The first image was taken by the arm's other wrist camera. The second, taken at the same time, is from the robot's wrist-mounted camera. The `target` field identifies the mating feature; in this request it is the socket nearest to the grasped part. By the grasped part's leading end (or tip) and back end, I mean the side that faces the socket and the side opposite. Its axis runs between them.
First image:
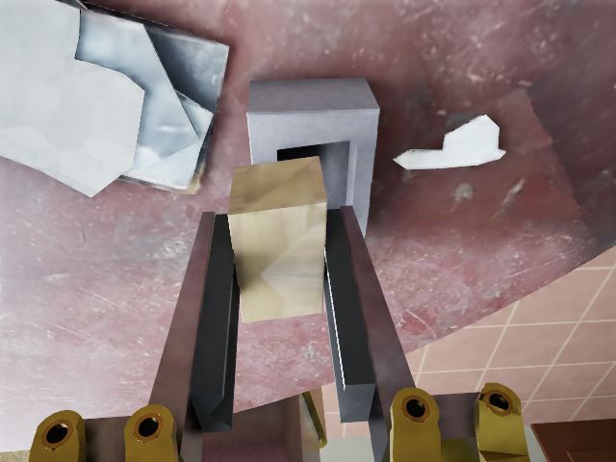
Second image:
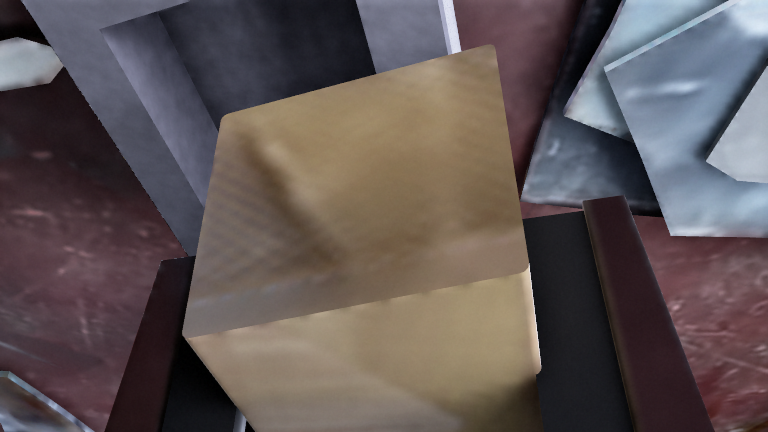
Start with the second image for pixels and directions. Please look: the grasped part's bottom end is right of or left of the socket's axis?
Right
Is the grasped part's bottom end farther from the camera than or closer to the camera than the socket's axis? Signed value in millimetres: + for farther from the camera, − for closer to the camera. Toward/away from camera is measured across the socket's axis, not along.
-1.7
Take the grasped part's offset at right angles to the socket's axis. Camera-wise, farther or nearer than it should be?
Nearer
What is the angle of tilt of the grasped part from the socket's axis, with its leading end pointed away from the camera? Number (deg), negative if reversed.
0
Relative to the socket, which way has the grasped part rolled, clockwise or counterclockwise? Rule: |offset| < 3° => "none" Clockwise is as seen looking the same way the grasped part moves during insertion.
none
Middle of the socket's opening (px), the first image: (316, 199)
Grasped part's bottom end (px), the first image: (279, 218)
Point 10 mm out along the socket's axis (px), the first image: (318, 213)
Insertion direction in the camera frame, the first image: [-0.07, -0.63, 0.78]
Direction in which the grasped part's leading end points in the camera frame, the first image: [-0.07, -0.63, 0.78]
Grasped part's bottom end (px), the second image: (398, 229)
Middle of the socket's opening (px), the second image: (282, 146)
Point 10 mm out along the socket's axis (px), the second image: (277, 199)
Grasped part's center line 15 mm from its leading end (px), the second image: (401, 329)
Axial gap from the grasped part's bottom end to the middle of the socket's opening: 15.8 mm
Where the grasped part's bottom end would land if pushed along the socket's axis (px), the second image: (396, 143)
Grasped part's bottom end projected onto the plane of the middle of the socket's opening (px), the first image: (278, 195)
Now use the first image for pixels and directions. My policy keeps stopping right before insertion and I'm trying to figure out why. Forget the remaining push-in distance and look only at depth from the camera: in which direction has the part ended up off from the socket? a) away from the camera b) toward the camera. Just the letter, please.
b
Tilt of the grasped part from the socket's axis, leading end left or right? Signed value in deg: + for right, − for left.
0
